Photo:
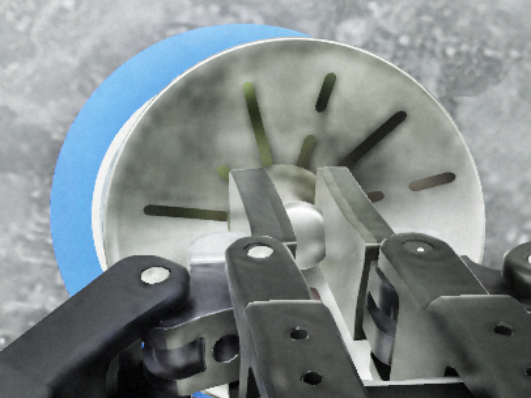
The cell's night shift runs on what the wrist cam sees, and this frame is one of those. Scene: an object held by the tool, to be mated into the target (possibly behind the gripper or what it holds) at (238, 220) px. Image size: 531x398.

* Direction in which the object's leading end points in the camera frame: [0.02, -0.06, 1.00]
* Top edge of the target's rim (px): (240, 77)
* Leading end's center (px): (280, 218)
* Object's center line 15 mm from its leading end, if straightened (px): (284, 231)
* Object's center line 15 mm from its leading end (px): (290, 227)
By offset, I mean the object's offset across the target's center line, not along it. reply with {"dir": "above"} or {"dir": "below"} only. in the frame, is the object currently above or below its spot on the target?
{"dir": "above"}
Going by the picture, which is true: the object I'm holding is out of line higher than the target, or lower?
higher
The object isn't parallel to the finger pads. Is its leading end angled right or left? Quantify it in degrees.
2 deg right
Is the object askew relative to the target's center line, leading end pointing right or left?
Left
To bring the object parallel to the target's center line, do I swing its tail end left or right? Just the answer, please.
Left
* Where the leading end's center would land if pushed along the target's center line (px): (276, 206)
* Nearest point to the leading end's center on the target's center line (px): (239, 233)
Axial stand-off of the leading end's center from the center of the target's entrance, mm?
Hard to tell from nearly end-on: about 14 to 35 mm. A look from the side would settle it.
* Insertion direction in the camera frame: [0.11, -0.12, 0.99]
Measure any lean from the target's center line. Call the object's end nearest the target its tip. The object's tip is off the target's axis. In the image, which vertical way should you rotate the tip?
Up
